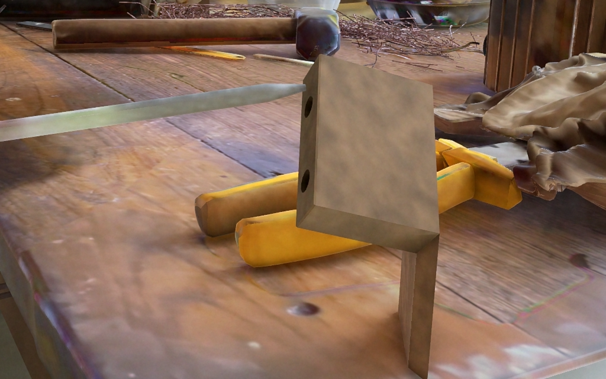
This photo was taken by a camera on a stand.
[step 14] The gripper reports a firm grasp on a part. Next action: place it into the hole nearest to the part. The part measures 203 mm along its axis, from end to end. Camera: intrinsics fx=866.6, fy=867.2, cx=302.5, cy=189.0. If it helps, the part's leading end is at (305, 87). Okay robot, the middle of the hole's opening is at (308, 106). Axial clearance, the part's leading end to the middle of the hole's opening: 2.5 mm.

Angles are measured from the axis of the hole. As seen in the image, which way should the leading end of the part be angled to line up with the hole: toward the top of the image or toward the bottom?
bottom

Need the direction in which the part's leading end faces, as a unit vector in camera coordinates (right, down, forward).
[0.96, -0.16, 0.22]

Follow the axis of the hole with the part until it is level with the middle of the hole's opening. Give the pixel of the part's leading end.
(313, 89)

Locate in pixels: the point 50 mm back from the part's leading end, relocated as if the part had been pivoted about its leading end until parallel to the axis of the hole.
(138, 42)

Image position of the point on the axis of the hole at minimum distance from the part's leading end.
(300, 104)
